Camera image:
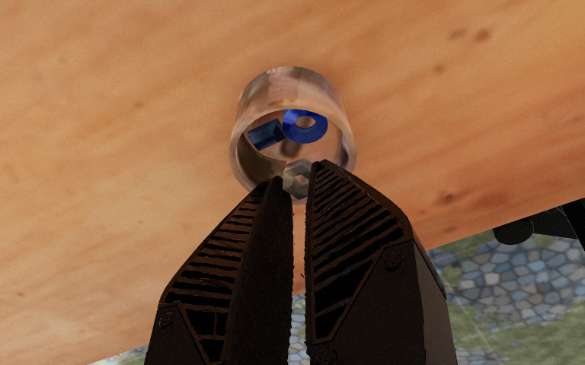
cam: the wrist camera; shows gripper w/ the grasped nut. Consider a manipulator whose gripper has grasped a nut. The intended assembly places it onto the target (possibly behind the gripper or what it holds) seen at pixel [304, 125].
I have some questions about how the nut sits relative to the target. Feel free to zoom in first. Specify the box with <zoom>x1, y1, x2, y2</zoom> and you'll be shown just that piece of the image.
<zoom>250, 70, 380, 200</zoom>
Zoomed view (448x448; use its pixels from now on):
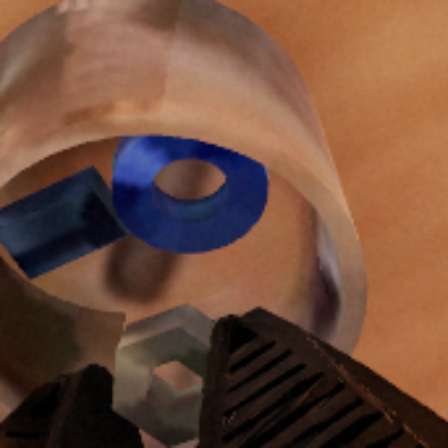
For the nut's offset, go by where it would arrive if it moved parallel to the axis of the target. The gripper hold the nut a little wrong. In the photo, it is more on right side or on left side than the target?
Left side
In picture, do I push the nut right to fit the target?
Yes
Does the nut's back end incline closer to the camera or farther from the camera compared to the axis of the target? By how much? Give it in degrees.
Closer, 14°
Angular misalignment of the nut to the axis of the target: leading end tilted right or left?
Right
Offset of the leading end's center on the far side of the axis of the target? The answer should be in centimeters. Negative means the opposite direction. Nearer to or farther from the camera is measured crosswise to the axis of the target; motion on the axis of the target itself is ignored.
0.64
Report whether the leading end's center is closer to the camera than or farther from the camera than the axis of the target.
Farther
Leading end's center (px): [182, 363]
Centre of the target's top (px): [189, 191]
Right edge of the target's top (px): [269, 192]
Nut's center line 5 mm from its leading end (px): [173, 388]
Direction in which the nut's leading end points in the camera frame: [0.17, -0.48, 0.86]
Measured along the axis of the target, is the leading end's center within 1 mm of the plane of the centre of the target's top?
No
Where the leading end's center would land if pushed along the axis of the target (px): [183, 242]
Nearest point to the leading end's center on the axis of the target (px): [189, 312]
